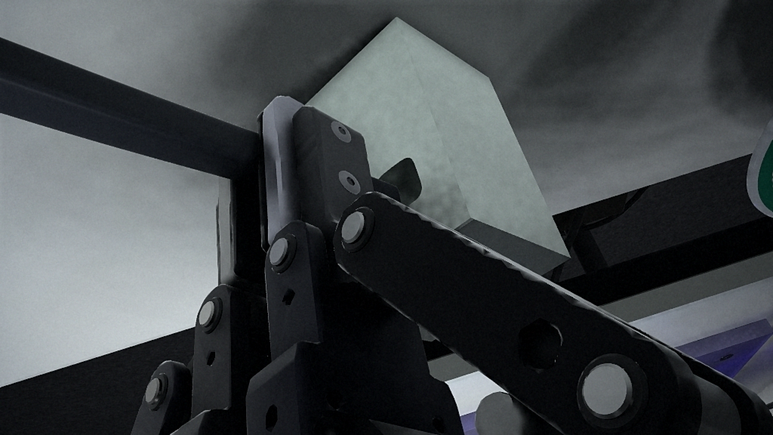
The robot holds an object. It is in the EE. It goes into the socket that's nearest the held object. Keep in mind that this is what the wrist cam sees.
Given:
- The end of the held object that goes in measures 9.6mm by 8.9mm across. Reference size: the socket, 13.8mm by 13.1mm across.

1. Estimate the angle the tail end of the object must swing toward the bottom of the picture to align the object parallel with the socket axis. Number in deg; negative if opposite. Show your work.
Leading end at [389, 205]
50 mm back along its center line: [218, 149]
If it were straight, that would be at [220, 142]
The difference has a component of 6.5 px toward the bottom of the picture
At about 5.0 px/mm, that's 6.5 / 5.0 = 1.3 mm
Its tail end leans asin(1.3 / 50) = 1° that way, so its leading end points toward the top of the picture
Final answer: -1
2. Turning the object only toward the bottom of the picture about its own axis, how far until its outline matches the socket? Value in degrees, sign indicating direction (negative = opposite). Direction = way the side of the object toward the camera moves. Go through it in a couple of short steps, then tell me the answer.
Across its leading end, its midline runs from [387, 190] to [391, 221]
Matched to the socket, that would run from [385, 192] to [393, 219]
So it's rolled about 10° toward the bottom of the picture
Final answer: -10
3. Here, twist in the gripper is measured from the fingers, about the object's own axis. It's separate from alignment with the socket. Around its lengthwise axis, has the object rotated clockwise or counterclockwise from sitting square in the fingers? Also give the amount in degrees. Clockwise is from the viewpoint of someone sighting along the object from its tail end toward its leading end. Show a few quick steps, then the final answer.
Across its leading end, its midline runs from [387, 190] to [391, 221]
Square in the fingers, that would run from [384, 192] to [394, 219]
So it's rolled about 11° clockwise
Final answer: Clockwise, 11°
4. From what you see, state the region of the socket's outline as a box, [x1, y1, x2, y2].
[376, 157, 421, 217]
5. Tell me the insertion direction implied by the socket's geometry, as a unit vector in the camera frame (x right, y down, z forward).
[0.68, 0.24, 0.69]
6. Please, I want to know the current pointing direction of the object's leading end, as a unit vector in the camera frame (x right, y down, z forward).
[0.69, 0.21, 0.69]
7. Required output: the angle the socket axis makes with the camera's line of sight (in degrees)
46°
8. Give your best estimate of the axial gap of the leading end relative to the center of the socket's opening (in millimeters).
1.2 mm
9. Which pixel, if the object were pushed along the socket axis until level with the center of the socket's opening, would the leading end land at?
[392, 206]
